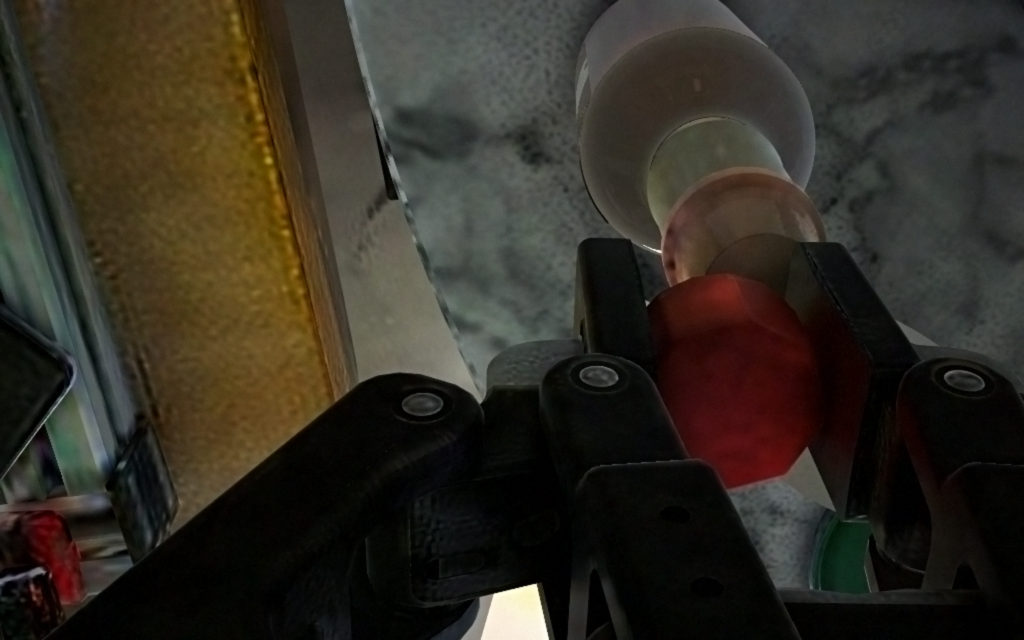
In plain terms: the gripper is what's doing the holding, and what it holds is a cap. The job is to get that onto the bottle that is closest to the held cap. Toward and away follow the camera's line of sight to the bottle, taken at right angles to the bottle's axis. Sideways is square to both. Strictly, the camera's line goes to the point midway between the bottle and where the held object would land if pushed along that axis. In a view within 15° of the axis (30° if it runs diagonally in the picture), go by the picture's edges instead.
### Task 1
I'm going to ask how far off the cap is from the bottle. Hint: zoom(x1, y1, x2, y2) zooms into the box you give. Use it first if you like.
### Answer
zoom(450, 90, 930, 570)
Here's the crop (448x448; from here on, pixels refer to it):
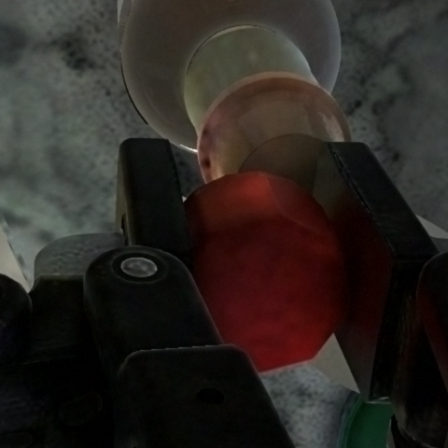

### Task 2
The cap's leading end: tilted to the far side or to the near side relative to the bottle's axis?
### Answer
Near side

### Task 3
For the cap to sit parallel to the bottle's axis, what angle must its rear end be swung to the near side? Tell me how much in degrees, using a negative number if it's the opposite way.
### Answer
+6
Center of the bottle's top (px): (292, 189)
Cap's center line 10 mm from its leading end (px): (256, 283)
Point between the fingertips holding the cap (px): (234, 199)
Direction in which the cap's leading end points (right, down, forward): [-0.01, -0.46, 0.89]
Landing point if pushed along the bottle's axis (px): (233, 209)
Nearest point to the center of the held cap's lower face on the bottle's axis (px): (309, 226)
